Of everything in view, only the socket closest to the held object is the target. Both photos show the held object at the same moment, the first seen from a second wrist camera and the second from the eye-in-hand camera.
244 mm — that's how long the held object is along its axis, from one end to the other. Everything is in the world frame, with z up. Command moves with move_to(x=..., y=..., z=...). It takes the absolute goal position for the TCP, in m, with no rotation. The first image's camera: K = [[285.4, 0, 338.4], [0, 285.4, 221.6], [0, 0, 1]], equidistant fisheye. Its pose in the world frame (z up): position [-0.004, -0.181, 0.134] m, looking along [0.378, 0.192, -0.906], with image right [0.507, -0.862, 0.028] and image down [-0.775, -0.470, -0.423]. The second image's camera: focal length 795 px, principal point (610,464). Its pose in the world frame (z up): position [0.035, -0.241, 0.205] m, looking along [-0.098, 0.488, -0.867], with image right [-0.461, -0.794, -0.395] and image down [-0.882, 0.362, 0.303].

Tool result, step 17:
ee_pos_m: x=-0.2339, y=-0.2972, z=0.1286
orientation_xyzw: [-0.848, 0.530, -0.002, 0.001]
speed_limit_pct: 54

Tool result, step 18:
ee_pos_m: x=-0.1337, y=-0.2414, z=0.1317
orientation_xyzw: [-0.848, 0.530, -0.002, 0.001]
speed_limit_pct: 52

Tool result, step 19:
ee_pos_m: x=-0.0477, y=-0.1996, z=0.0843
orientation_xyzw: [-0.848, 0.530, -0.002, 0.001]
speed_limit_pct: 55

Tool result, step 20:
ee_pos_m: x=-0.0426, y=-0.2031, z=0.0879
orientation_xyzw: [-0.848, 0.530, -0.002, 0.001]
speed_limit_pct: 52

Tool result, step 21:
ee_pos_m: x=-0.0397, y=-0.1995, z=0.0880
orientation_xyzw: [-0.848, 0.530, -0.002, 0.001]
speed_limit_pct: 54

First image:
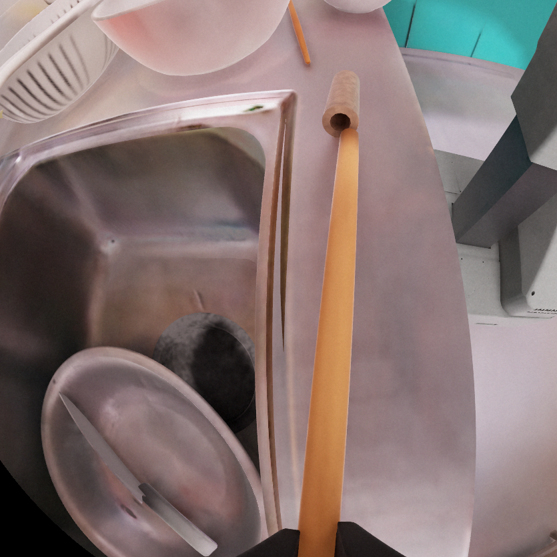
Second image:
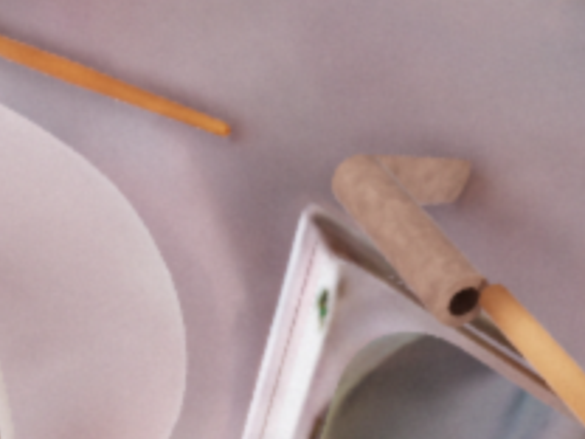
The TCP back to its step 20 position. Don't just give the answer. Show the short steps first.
Now at x=-0.0397, y=-0.1995, z=0.0880
Move by x=-0.0029, y=-0.0036, z=-0.0001
x: -0.0397 - 0.0029 = -0.0426
y: -0.1995 - 0.0036 = -0.2031
z: 0.0880 - 0.0001 = 0.0879
Final answer: move_to(x=-0.0426, y=-0.2031, z=0.0879)
